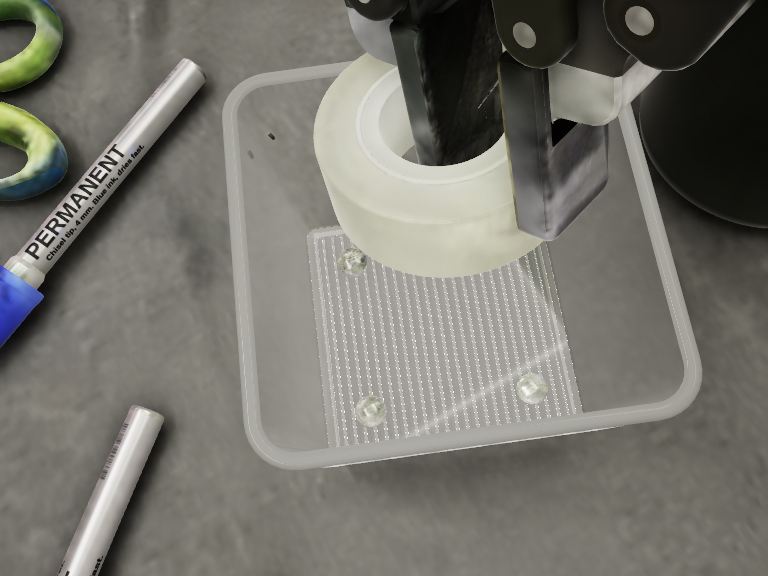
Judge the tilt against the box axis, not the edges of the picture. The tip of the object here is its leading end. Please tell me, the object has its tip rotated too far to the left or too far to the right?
Too far to the right.
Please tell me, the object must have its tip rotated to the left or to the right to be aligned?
To the left.
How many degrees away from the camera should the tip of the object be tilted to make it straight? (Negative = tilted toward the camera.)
12°
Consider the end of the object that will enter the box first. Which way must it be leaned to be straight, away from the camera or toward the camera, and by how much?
Away from the camera, 12°
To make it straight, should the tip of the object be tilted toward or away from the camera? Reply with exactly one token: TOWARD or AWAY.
AWAY
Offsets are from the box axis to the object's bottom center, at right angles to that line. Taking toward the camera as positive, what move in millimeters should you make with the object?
4.5 mm
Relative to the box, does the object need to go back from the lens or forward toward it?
Forward toward the lens, 4.5 mm.
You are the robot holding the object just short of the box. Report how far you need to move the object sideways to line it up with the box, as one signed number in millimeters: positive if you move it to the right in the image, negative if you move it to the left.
-1.7 mm
